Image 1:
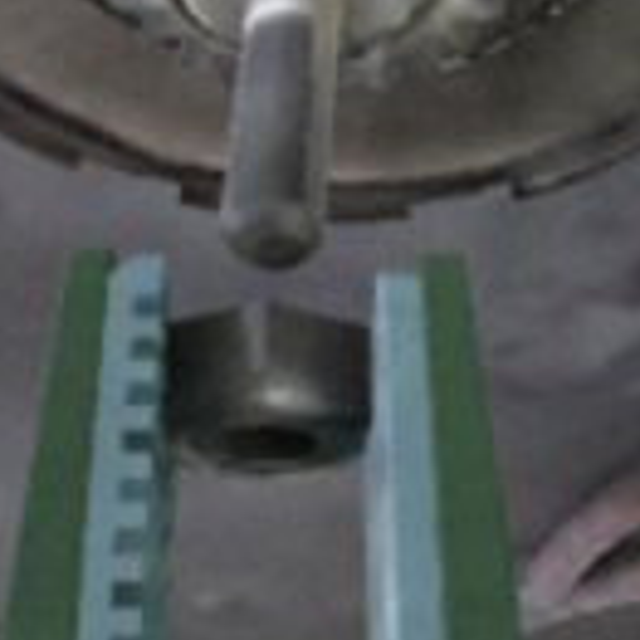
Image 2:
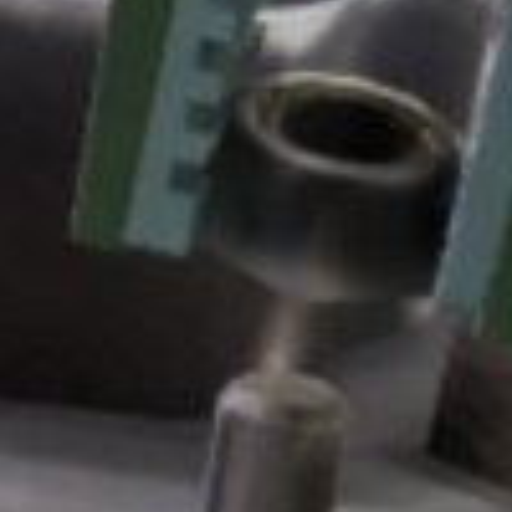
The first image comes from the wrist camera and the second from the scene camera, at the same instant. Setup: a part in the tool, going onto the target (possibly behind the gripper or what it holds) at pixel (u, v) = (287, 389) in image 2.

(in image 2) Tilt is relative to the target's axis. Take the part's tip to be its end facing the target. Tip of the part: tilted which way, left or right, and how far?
3° to the left
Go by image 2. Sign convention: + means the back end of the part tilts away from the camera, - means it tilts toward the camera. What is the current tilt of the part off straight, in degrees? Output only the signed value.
-11
